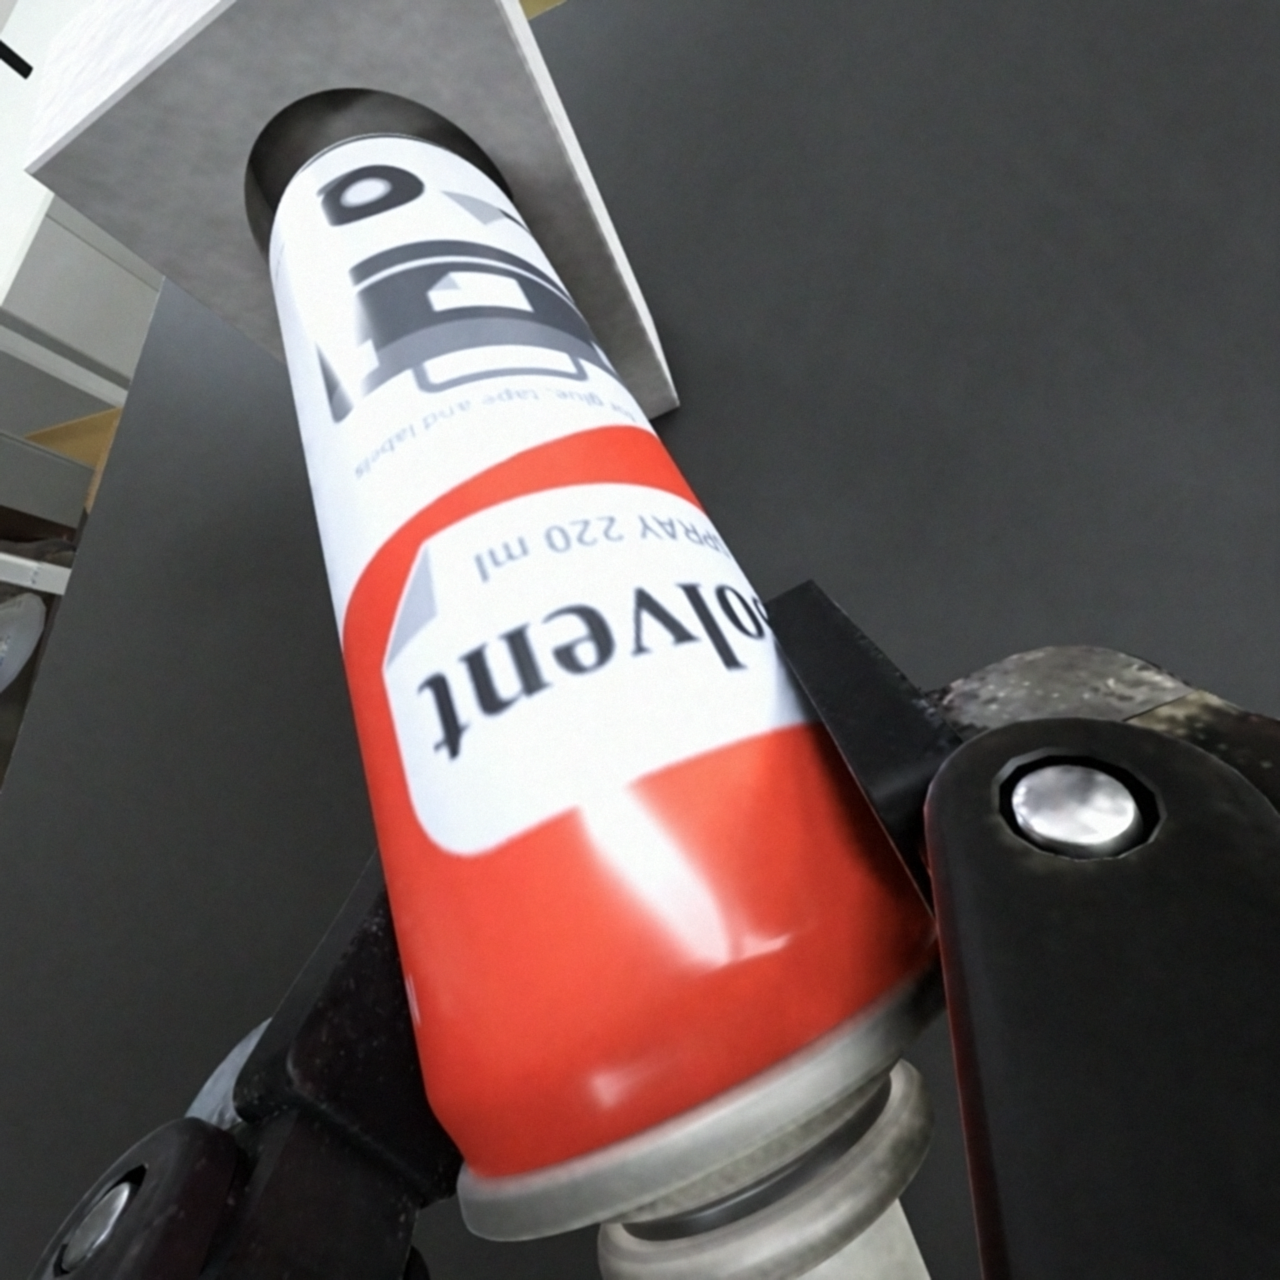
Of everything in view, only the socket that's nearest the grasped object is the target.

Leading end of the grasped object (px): (415,288)
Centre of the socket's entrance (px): (399,249)
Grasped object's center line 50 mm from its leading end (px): (477,443)
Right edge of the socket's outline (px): (526,261)
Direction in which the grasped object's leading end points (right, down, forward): [-0.39, -0.81, 0.44]
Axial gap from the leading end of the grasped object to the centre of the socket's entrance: 9.3 mm
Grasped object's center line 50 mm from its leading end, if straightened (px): (442,484)
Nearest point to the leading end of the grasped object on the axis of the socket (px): (403,280)
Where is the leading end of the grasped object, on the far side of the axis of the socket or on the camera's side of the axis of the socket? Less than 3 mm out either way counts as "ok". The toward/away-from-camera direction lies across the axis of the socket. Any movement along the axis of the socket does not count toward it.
ok
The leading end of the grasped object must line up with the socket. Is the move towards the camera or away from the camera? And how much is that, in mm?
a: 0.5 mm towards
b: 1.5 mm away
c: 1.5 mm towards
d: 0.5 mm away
c
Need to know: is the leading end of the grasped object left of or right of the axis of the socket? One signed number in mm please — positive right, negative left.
2.3
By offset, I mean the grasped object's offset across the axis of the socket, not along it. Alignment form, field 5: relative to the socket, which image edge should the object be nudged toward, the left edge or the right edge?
Left edge
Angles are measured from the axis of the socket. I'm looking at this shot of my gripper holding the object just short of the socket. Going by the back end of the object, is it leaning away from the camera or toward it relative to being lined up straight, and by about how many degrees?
Toward the camera, 10.6°
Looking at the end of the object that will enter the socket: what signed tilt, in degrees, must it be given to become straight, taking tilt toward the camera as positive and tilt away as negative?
10.6°
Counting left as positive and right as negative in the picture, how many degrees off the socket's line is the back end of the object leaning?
-7.5°
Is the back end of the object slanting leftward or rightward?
It slants rightward.
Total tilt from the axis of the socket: 13.0 degrees
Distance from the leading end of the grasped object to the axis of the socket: 2.8 mm
